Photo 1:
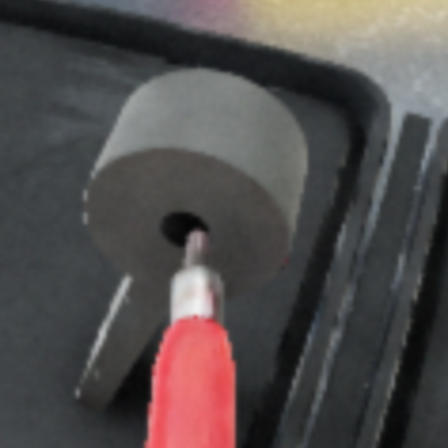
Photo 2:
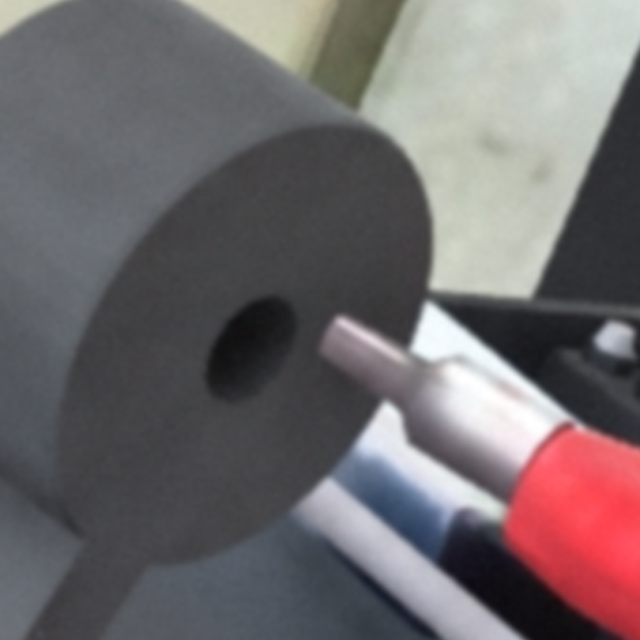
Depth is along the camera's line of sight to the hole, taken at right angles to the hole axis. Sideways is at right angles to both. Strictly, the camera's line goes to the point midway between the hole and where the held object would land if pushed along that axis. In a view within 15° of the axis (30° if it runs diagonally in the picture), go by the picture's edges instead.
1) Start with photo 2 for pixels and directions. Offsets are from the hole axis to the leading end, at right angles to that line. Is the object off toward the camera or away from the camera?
away from the camera
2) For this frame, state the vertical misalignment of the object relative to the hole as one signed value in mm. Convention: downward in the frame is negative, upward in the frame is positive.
+3.7 mm
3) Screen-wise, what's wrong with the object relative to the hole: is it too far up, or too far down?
It's too far up on the screen.
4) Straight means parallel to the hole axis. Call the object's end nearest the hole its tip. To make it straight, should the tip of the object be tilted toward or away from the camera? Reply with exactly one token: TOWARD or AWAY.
AWAY
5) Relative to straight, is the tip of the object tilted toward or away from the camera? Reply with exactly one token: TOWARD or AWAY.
TOWARD
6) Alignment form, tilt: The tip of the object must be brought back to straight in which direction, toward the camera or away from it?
The tip must be brought back 10° away from the camera.
